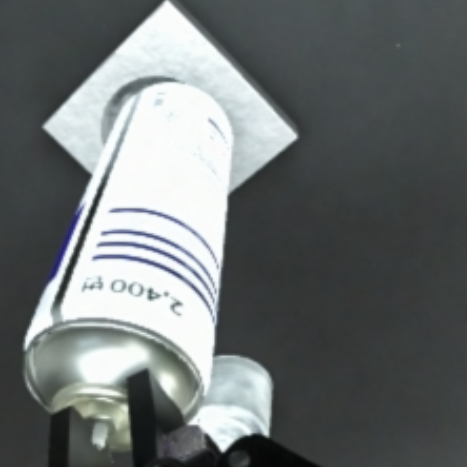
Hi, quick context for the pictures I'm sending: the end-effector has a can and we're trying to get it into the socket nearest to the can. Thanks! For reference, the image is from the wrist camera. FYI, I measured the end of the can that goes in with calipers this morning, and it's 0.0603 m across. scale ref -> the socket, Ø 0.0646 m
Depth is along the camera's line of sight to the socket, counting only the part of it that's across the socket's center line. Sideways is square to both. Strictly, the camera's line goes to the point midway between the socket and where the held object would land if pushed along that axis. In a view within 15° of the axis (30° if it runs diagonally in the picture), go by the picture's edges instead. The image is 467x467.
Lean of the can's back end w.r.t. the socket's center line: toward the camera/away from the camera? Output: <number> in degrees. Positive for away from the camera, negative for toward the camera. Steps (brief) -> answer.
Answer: Leading end at [174, 132]
50 mm back along its center line: [161, 184]
If it were straight, that would be at [157, 168]
The difference has a component of 12.0 px away from the camera
At about 2.01 px/mm, that's 12.0 / 2.01 = 6.0 mm
Its back end leans asin(6.0 / 50) = 7° that way, so its leading end points toward the camera
So: 7

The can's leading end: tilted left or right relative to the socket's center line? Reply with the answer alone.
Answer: Left

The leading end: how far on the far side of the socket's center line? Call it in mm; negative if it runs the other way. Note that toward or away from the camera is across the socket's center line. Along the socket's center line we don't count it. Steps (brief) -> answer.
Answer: Leading end at [174, 132], socket at [158, 133]
Gap along the axis ≈ 11.4 mm
Pushed straight in, it lands at [177, 126]
Its miss has a component of 15.5 px toward the camera
Scale that way ≈ 1.72 px/mm
Offset = 15.5 / 1.72 = 9.0 mm
So: -9.0
